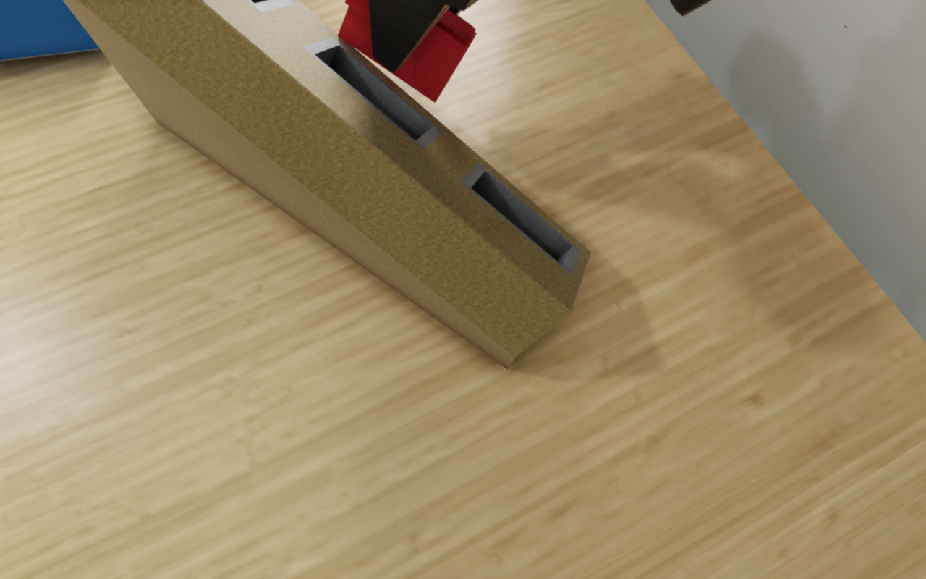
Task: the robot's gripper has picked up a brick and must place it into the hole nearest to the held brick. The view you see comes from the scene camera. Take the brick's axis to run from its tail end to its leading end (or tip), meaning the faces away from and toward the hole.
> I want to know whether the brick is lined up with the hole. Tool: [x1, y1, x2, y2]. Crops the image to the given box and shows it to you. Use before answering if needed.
[260, 0, 540, 280]
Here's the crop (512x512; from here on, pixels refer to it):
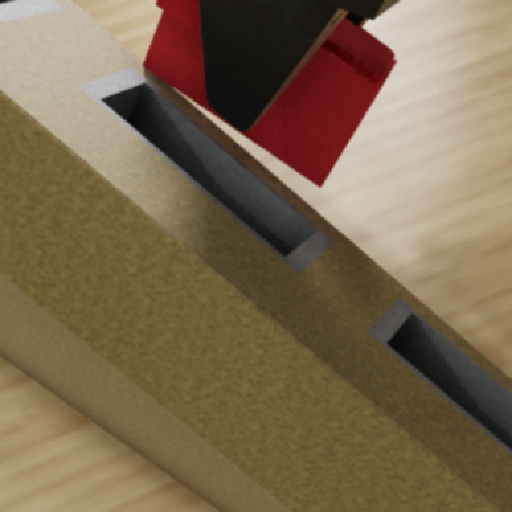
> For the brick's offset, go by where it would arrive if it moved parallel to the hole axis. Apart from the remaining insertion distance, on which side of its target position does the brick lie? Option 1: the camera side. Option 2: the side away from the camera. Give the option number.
2
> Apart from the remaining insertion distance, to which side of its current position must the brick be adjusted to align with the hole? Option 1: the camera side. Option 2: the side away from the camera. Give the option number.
1
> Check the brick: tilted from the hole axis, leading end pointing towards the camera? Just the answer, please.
no
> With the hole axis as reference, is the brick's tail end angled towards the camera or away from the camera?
towards
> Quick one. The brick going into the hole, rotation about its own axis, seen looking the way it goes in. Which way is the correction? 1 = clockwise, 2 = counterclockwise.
1
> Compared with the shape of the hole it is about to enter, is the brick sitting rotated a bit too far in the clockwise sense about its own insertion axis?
No
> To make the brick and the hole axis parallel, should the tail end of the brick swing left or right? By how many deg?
2° right
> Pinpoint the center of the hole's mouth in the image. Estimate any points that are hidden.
(213, 168)
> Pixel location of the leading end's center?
(245, 113)
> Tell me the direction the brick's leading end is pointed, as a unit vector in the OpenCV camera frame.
[-0.49, 0.48, 0.73]
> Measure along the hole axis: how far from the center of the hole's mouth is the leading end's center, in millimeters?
1.7 mm
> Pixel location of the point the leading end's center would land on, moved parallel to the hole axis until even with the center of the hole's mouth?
(241, 119)
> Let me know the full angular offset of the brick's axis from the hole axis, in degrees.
7
